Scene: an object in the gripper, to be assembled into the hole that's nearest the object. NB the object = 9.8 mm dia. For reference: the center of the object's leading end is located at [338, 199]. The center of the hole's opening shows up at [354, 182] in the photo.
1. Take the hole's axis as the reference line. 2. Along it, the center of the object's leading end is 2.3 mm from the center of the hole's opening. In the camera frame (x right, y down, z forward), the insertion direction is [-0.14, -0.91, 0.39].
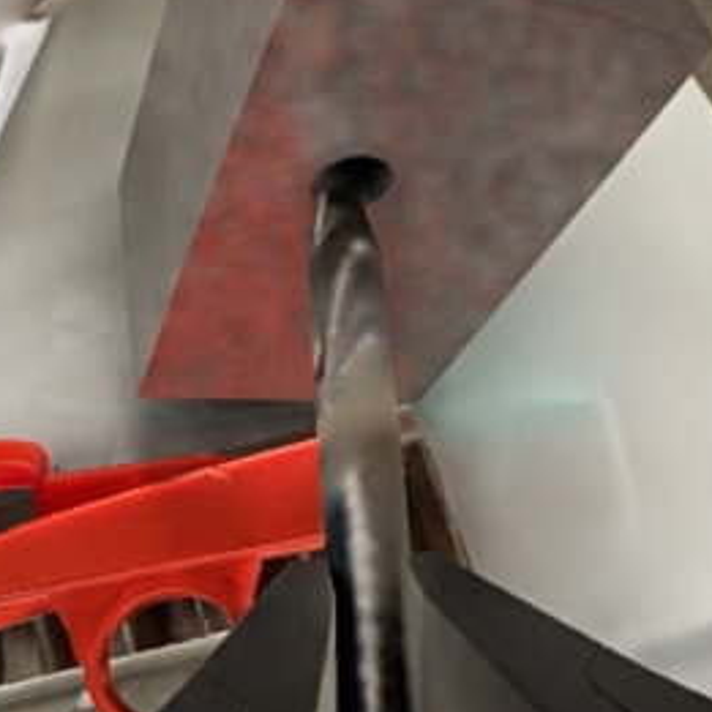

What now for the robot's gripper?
Tilt the object's tail end 7° right, pivoting on its leading end. Move the object 2.8 mm right. Then push it straight in.
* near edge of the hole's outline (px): [348, 157]
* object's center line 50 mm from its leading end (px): [366, 547]
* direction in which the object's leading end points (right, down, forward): [-0.03, -0.93, 0.36]
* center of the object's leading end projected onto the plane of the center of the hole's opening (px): [335, 187]
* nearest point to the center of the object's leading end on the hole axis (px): [358, 195]
